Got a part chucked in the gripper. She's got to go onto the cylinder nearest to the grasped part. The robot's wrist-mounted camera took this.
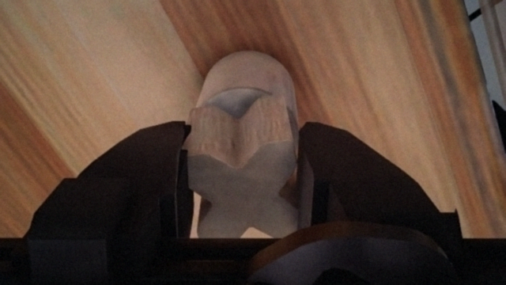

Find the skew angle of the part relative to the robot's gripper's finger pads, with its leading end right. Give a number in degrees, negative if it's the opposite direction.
0.1
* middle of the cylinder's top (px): (244, 138)
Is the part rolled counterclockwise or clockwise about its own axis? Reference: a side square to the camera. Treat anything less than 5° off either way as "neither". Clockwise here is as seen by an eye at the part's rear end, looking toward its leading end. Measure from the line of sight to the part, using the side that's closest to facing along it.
counterclockwise
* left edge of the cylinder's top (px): (189, 132)
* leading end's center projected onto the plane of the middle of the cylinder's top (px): (244, 138)
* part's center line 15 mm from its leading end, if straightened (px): (240, 176)
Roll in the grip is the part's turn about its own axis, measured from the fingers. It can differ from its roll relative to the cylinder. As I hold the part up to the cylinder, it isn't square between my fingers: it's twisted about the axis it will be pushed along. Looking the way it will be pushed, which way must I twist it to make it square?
Clockwise
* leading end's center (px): (244, 145)
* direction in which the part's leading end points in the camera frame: [-0.02, -0.47, 0.88]
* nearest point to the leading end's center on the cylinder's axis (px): (243, 144)
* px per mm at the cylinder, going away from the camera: 3.4
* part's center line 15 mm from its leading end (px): (244, 176)
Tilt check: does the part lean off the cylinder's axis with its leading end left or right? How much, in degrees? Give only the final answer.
3.2° left
